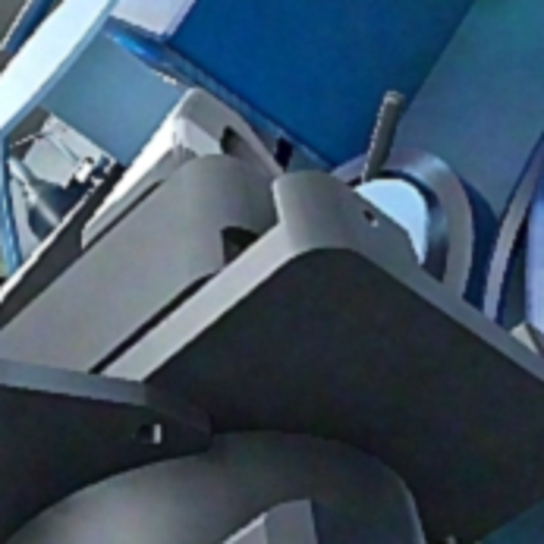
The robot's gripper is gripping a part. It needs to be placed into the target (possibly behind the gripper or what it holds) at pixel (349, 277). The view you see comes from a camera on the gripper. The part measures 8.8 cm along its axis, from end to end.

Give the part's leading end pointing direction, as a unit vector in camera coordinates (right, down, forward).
[0.67, 0.58, 0.46]
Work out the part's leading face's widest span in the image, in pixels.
226 px
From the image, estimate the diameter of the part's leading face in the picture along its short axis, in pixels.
118 px
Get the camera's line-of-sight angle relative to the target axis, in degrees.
48.9 degrees
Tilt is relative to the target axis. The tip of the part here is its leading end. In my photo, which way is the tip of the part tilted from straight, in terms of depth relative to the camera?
Toward the camera
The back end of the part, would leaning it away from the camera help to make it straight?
No
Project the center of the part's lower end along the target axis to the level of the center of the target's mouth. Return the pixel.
(361, 285)
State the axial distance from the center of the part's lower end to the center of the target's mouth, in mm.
8 mm
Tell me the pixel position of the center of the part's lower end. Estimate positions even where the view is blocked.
(342, 273)
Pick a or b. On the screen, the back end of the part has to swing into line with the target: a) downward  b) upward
a
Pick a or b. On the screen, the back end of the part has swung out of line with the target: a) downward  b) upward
b
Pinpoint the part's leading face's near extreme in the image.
(399, 307)
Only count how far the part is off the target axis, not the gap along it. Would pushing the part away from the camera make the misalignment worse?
No
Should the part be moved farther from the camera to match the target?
Yes
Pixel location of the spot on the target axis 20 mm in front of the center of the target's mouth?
(296, 245)
